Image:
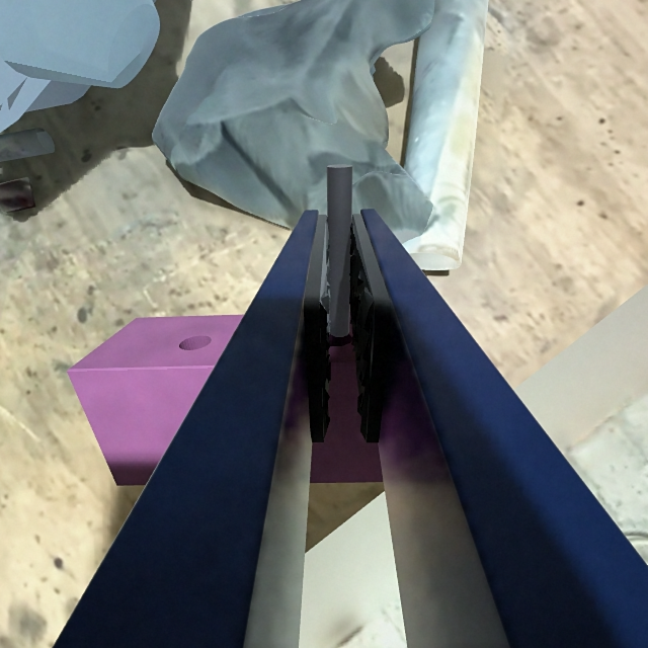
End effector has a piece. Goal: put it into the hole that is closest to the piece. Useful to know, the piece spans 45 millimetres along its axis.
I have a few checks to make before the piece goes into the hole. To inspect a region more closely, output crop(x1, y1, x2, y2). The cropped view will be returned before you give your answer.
crop(260, 240, 400, 380)
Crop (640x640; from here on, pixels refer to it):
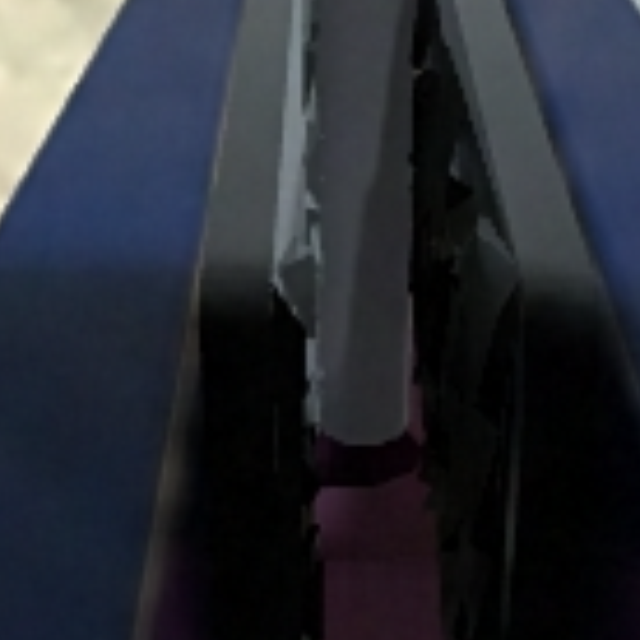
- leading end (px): [362, 420]
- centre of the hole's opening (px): [350, 452]
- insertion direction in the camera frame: [0.04, 0.91, 0.42]
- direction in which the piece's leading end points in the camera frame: [0.02, 0.85, 0.53]
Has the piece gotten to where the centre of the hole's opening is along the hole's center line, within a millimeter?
yes
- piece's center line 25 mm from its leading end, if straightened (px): [353, 36]
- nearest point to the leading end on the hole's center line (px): [350, 443]
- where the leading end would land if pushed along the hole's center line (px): [363, 429]
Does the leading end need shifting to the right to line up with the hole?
no
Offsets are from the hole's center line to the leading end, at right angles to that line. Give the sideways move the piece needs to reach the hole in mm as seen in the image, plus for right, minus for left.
-0.9 mm
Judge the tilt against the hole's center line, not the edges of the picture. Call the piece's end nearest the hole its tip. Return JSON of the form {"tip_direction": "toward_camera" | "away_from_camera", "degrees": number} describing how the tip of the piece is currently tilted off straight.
{"tip_direction": "away_from_camera", "degrees": 7}
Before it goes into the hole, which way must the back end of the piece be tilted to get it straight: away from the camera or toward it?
The back end must be tilted 7° away from the camera.
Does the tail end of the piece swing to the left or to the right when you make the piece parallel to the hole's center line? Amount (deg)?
left, 1°
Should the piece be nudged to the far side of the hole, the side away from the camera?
No
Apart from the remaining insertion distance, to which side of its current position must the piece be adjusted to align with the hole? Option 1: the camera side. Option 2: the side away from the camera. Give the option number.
1
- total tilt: 7°
